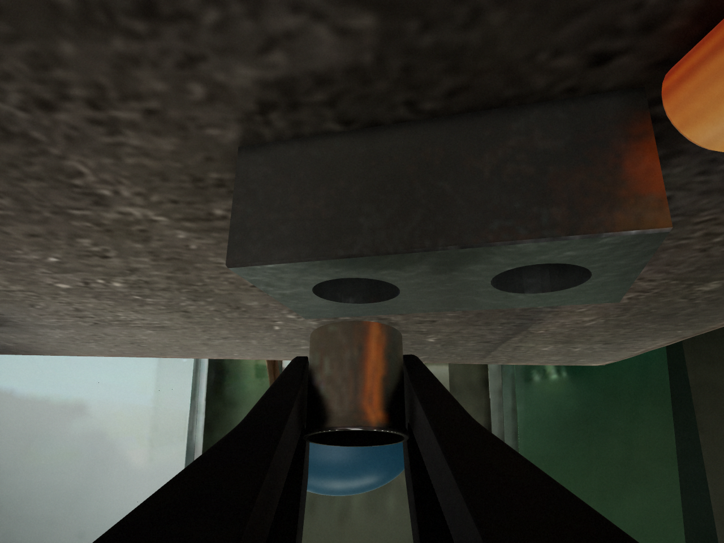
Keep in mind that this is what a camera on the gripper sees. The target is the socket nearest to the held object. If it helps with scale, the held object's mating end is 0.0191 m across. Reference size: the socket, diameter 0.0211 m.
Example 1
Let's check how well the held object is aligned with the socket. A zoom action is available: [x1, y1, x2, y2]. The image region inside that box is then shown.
[200, 80, 580, 460]
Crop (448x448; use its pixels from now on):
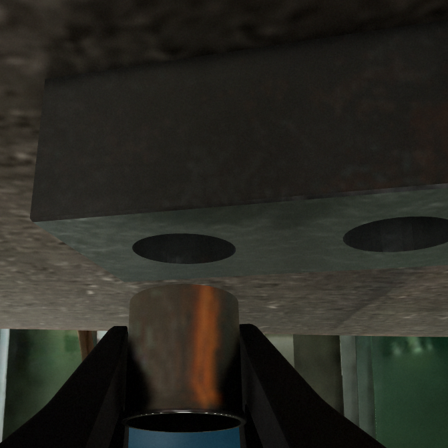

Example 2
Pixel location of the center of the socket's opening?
(184, 249)

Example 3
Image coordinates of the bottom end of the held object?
(184, 303)

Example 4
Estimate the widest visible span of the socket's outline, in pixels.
103 px

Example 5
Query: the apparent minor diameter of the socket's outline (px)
30 px

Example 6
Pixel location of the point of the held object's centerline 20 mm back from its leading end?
(183, 420)

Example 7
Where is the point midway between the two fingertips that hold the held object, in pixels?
(183, 349)

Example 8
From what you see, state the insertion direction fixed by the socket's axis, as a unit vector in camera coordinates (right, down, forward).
[0.02, -0.94, 0.33]

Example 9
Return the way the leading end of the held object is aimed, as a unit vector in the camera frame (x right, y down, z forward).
[0.00, -0.89, 0.45]

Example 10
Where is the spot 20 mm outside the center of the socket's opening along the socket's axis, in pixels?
(182, 348)

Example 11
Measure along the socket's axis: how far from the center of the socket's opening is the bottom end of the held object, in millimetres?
14 mm

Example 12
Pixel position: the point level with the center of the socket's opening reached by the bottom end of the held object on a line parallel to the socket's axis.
(185, 229)

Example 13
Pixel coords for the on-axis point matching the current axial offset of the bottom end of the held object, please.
(182, 317)

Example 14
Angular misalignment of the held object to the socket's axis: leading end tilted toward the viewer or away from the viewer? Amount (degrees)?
Away, 8°

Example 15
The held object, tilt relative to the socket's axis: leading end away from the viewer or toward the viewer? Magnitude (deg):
Away, 8°

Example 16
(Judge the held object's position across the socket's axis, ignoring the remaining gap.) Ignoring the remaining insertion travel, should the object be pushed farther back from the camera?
Yes.

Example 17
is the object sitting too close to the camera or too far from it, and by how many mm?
too close to the camera, 13 mm
